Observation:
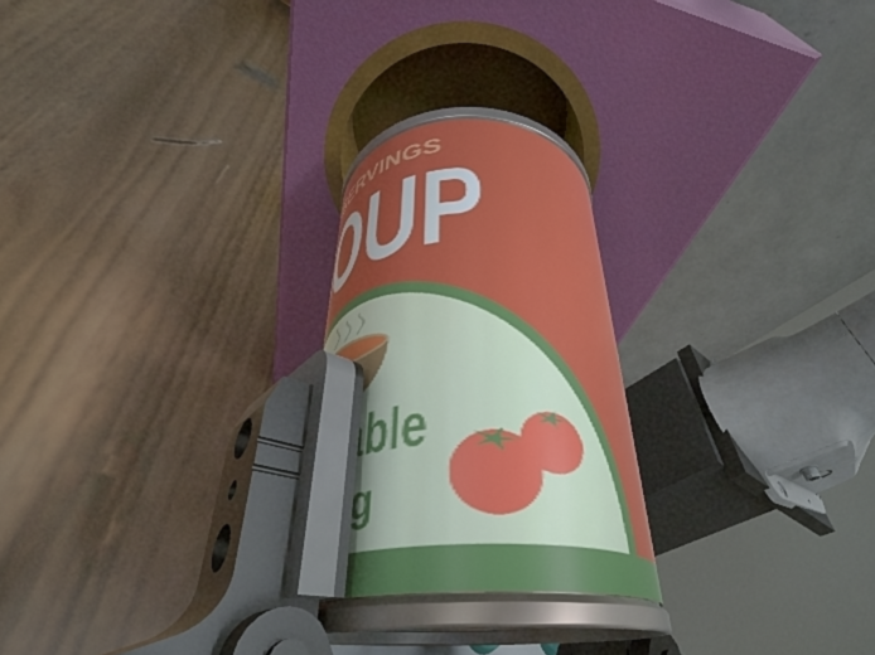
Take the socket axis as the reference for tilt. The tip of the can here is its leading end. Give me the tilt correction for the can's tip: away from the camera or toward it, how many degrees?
Away from the camera, 13°
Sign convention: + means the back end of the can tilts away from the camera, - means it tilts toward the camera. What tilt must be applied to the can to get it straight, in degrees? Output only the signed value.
-13
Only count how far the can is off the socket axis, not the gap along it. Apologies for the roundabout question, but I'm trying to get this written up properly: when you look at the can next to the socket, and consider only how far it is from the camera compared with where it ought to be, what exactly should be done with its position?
Move it closer to the camera
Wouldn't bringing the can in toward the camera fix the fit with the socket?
Yes
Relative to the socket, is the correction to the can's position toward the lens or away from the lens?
Toward the lens
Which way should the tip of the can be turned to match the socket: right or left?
Left
